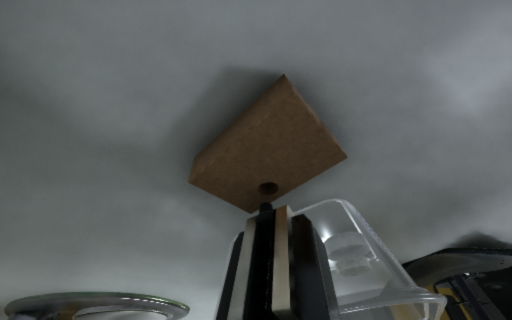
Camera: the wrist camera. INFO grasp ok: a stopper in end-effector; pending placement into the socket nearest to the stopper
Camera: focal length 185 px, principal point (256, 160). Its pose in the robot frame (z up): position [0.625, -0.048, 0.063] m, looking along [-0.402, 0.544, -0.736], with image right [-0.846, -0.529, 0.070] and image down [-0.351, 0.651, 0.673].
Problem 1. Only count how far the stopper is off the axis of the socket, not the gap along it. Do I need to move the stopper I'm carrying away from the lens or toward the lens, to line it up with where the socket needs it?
I need to move it toward the lens.
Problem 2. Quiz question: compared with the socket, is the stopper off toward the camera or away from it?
Away from it
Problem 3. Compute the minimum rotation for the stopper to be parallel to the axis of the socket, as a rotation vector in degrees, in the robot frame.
[-9, -7, 0]
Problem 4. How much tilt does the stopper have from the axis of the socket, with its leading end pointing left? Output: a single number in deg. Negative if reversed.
-0.2
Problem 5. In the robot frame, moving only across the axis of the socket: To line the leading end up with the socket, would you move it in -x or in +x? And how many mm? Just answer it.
+x, 4 mm
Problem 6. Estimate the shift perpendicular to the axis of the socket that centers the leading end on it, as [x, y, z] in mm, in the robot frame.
[3.6, -7.8, 0.0]
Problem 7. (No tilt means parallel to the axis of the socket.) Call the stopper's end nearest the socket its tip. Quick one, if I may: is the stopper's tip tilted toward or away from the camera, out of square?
Away
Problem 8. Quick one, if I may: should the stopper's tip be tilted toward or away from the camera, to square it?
Toward
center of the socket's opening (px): (268, 189)
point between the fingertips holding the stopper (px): (277, 225)
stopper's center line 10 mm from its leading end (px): (267, 224)
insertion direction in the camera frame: [-0.07, -0.67, 0.74]
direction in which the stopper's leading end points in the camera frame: [-0.04, -0.52, 0.85]
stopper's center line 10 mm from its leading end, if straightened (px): (268, 227)
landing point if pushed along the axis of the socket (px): (264, 201)
